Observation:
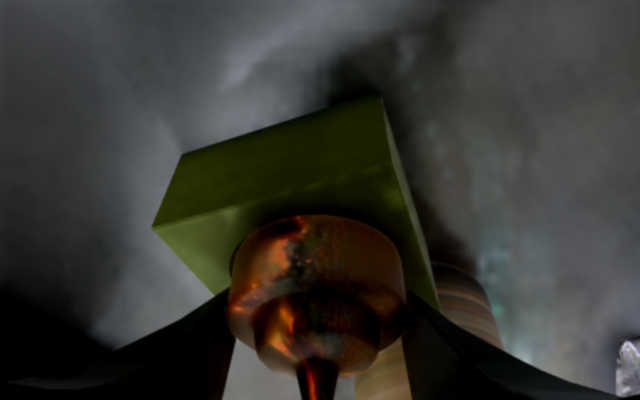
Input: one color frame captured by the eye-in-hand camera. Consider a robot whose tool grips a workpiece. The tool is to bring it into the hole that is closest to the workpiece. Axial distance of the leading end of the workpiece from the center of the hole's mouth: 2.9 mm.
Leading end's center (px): (317, 270)
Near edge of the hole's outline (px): (311, 219)

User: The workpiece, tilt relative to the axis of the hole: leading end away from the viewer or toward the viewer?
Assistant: Toward

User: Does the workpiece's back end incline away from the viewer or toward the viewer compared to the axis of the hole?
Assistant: Away
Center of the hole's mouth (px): (310, 275)
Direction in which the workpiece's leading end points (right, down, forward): [0.01, -0.71, 0.71]
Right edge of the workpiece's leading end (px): (400, 272)
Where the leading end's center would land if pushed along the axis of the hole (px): (318, 263)

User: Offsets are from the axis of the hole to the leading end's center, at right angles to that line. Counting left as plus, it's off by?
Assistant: -2.6 mm

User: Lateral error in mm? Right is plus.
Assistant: 2.6 mm

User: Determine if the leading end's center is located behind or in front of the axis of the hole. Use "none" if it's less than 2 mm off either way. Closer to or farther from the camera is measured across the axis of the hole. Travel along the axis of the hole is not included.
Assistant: In front

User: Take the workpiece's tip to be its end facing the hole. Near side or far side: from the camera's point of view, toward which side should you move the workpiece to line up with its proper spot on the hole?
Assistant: Far side
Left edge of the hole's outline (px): (229, 273)
